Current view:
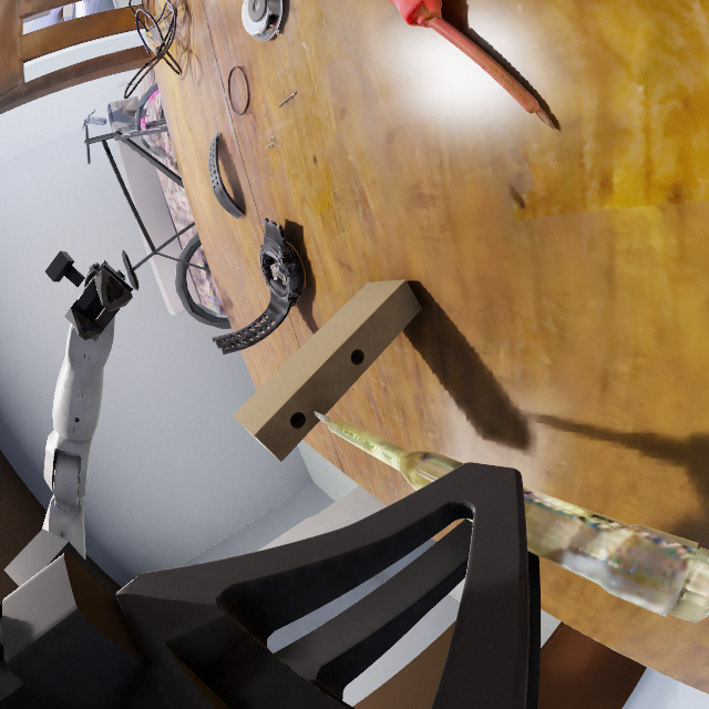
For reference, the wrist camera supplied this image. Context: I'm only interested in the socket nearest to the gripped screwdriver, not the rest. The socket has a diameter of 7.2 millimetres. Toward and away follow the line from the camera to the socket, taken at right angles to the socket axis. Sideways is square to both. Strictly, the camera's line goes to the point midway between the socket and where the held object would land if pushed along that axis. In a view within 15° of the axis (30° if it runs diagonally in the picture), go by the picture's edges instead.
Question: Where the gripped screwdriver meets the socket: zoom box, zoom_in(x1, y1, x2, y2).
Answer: zoom_in(250, 350, 370, 470)
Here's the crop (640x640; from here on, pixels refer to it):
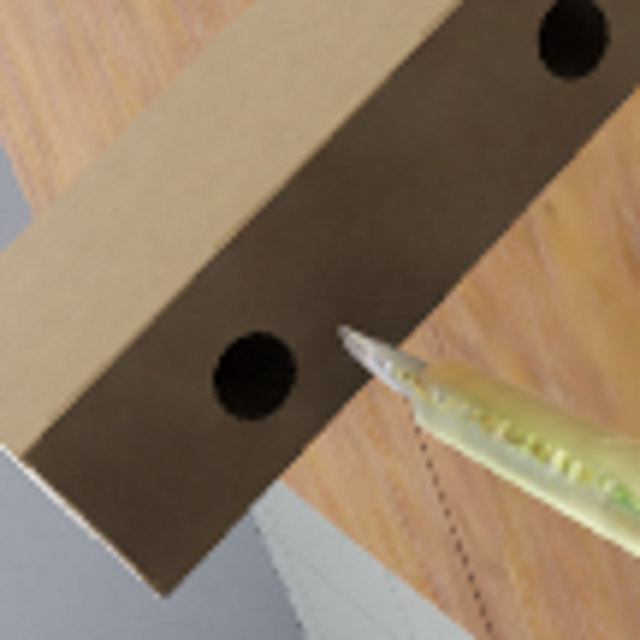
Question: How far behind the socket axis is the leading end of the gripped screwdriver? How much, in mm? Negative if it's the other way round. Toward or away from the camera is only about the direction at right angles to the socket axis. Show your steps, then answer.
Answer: Leading end at (347,341), socket at (255,376)
Gap along the axis ≈ 3.2 mm
Pushed straight in, it lands at (328,331)
Its miss has a component of 42.8 px away from the viewer
Scale that way ≈ 10.92 px/mm
Offset = 42.8 / 10.92 = 3.9 mm
Answer: +3.9
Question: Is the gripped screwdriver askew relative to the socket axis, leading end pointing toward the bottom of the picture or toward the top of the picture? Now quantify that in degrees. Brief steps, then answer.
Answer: Leading end at (347,341)
30 mm back along its center line: (559,455)
If it were straight, that would be at (563,450)
The difference has a component of 6.6 px toward the bottom of the picture
At about 15.17 px/mm, that's 6.6 / 15.17 = 0.4 mm
Its back end leans asin(0.4 / 30) = 1° that way, so its leading end points toward the top of the picture
Answer: 1 degree up
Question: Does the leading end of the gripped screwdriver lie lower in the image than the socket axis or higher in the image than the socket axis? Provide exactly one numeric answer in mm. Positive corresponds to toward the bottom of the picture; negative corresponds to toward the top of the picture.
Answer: -5.9
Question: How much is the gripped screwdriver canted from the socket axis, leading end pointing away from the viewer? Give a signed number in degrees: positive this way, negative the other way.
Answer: 0
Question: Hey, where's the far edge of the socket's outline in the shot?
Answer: (289,395)
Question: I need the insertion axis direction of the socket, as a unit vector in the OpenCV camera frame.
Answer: [-0.56, -0.10, 0.82]
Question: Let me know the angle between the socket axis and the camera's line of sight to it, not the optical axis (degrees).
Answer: 30
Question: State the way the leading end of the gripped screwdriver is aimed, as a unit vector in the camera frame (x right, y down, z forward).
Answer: [-0.55, -0.11, 0.83]
